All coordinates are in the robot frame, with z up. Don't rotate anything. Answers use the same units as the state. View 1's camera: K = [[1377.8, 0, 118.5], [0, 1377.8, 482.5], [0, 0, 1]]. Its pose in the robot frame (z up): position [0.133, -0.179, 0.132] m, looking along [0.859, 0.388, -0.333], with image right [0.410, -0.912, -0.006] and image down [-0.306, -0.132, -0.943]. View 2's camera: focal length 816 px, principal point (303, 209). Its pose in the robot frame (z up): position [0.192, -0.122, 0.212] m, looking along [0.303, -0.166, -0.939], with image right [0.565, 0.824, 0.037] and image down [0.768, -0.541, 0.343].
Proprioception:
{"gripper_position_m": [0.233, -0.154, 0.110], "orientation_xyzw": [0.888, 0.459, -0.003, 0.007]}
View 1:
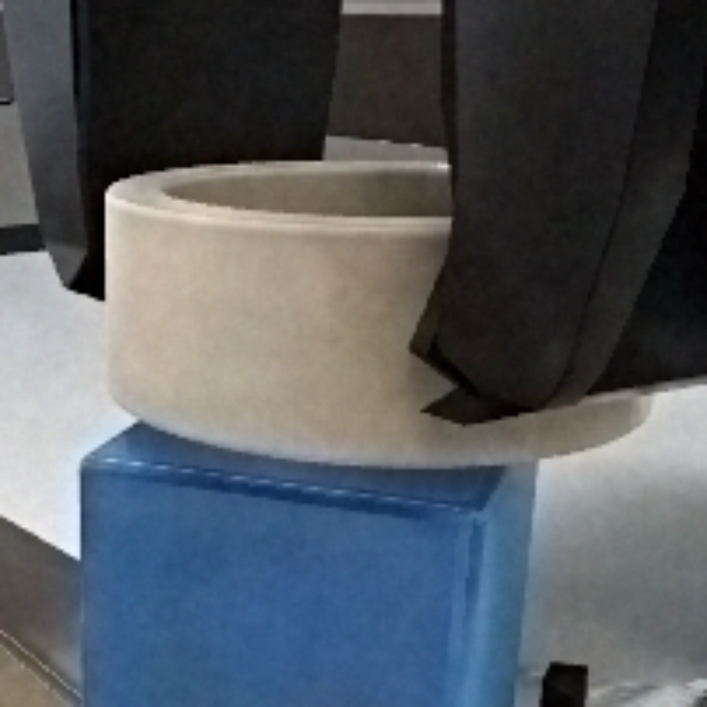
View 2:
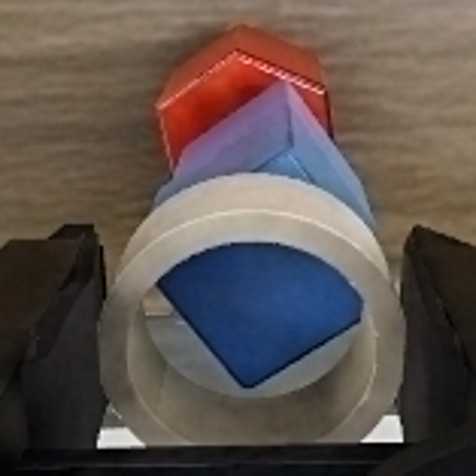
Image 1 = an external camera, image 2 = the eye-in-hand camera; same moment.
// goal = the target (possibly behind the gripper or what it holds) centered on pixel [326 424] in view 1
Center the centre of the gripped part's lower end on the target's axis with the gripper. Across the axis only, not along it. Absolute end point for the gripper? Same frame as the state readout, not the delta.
[0.232, -0.151, 0.110]
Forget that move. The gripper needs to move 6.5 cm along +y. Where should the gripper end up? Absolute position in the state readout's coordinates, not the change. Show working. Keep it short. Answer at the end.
Now at [0.233, -0.154, 0.110]
Move by [0.000, 0.065, 0.000]
x: 0.233 + 0.000 = 0.233
y: -0.154 + 0.065 = -0.089
z: 0.110 + 0.000 = 0.110
Answer: [0.233, -0.089, 0.110]
